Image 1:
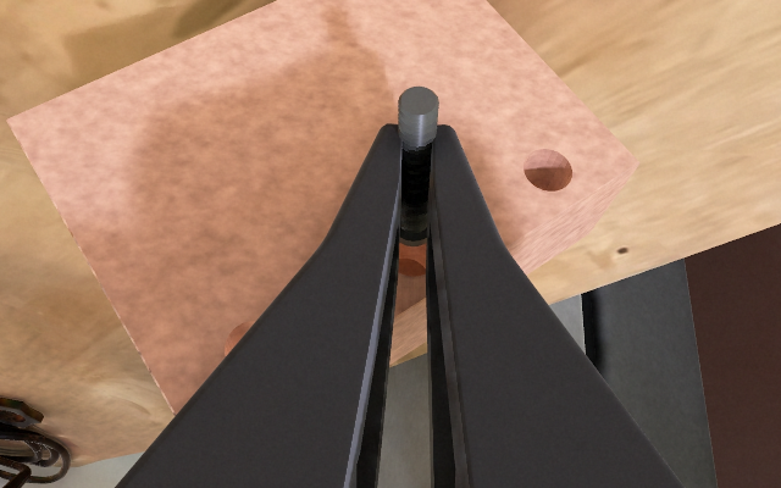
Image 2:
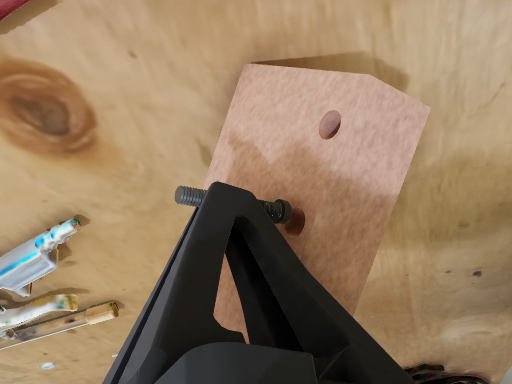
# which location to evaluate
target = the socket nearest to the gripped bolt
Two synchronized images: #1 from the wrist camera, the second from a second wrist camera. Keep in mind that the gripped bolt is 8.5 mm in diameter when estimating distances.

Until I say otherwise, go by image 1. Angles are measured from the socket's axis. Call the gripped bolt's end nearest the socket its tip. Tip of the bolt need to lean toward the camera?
Yes

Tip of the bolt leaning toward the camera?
No

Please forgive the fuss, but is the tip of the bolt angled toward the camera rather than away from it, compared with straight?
No

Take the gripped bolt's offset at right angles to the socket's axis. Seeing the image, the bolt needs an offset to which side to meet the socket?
The right

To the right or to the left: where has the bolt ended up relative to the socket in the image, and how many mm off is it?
To the left, 0.8 mm

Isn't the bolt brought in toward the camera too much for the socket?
No

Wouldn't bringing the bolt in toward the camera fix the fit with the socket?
Yes

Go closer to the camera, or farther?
Closer.

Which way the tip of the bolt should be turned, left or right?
It should be turned to the left.

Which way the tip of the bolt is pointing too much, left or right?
It points too much to the right.
